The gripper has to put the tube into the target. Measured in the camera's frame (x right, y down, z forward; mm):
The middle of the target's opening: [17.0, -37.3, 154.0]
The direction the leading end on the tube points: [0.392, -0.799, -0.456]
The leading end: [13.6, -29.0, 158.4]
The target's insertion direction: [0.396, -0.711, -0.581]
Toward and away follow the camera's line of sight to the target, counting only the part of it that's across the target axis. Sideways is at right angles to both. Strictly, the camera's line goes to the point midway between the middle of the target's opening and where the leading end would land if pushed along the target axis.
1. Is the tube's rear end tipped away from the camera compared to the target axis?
No

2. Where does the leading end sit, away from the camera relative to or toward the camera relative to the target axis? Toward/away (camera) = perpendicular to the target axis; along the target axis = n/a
Toward

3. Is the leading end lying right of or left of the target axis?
Right

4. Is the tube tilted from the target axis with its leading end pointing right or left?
Left
